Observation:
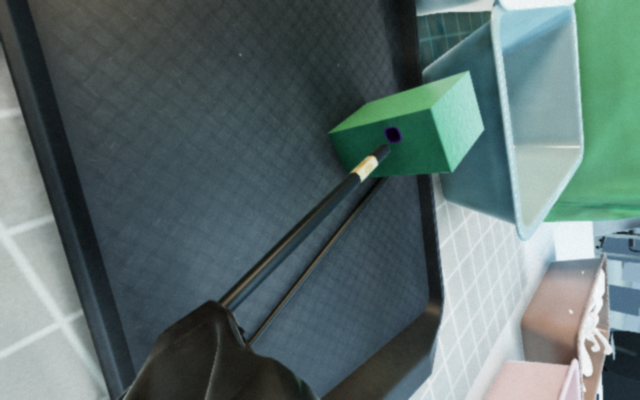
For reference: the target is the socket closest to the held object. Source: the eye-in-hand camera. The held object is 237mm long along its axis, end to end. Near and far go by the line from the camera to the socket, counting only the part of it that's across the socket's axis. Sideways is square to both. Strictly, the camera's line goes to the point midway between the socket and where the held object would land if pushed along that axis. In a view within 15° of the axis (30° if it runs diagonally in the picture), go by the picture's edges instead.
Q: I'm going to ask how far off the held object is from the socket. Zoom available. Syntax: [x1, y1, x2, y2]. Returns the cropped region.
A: [340, 100, 440, 200]
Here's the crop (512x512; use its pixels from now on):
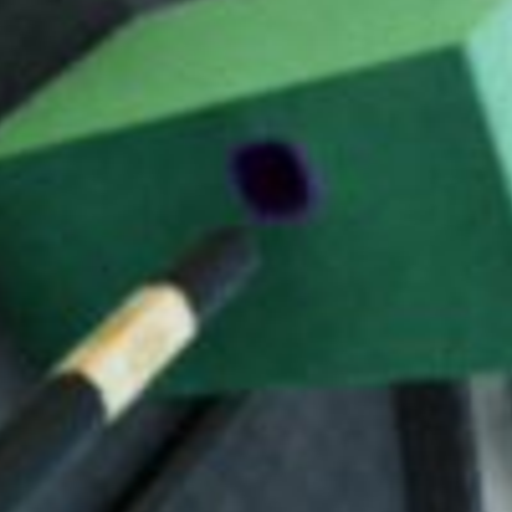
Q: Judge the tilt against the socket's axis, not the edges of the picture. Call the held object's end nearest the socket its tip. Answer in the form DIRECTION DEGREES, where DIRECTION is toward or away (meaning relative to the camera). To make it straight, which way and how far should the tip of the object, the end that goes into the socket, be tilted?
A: toward 6
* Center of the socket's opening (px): (271, 179)
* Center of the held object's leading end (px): (230, 248)
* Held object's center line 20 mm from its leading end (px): (152, 325)
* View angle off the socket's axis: 41°
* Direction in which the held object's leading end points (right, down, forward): [0.59, -0.56, 0.58]
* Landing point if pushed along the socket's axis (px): (288, 192)
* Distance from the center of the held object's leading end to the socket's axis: 2.8 mm
